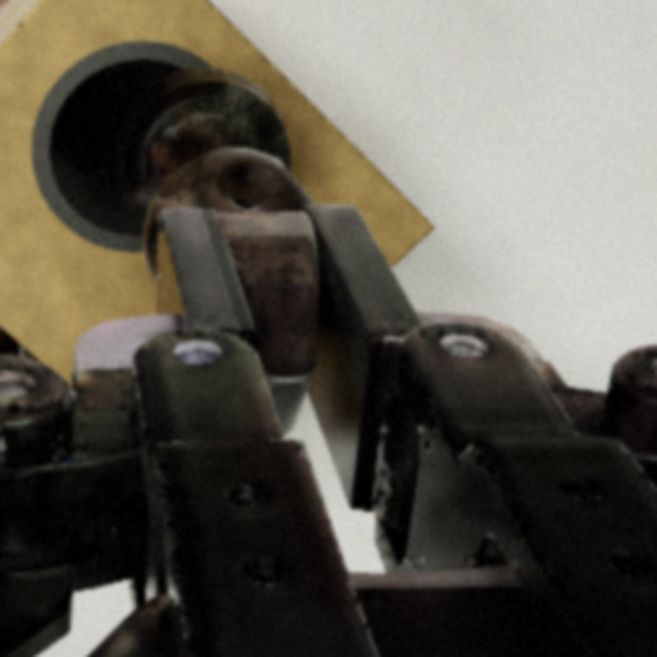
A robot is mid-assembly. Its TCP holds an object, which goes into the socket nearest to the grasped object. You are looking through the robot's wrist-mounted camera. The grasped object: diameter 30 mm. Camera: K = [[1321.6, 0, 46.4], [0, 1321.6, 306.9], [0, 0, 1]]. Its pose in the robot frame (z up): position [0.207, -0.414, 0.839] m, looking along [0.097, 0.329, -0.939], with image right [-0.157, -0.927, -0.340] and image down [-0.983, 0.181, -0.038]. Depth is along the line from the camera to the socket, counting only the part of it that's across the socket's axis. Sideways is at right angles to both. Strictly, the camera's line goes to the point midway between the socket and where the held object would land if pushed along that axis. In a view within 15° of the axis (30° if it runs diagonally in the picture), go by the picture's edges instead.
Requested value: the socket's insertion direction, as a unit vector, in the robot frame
[0.44, 0.25, -0.86]
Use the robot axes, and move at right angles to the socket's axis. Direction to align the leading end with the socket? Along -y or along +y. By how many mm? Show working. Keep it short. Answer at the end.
Move right ≈ -9.5 mm, along [0.21, -0.96, -0.18]
Move farther from the camera ≈ -4.4 mm, along [-0.87, -0.11, -0.47]
y: -9.5 × -0.96 + -4.4 × -0.11 = 9.6 mm
Final answer: +y, 9.6 mm
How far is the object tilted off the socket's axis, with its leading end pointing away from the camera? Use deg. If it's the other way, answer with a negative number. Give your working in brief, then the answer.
If it were straight, the object would be seen about 16° from end-on
It's seen about 16° from end-on
Its tail end leans 16 - 16 = 0°
Final answer: 0
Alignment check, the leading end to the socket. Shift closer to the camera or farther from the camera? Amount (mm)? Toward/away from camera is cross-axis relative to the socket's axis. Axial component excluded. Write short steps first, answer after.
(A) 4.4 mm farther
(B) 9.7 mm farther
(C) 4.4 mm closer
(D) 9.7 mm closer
Leading end at (200, 152), socket at (139, 149)
Gap along the axis ≈ 0.6 mm
Pushed straight in, it lands at (199, 151)
Its miss has a component of 24.6 px farther from the camera
Scale that way ≈ 5.54 px/mm
Offset = 24.6 / 5.54 = 4.4 mm
Final answer: C
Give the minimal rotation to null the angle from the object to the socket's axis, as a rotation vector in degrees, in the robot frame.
[0, 0, 0]
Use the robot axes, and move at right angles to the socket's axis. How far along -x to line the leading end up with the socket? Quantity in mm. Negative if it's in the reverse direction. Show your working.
Move right ≈ -9.5 mm, along [0.21, -0.96, -0.18]
Move farther from the camera ≈ -4.4 mm, along [-0.87, -0.11, -0.47]
x: -9.5 × 0.21 + -4.4 × -0.87 = 1.8 mm
Final answer: -1.8
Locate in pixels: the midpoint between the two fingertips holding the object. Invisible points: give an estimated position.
(250, 281)
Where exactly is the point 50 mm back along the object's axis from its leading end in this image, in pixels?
(246, 239)
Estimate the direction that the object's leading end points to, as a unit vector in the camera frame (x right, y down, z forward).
[-0.02, -0.35, 0.94]
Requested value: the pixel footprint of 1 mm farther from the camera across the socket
5.6
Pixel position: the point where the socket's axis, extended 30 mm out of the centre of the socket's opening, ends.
(154, 196)
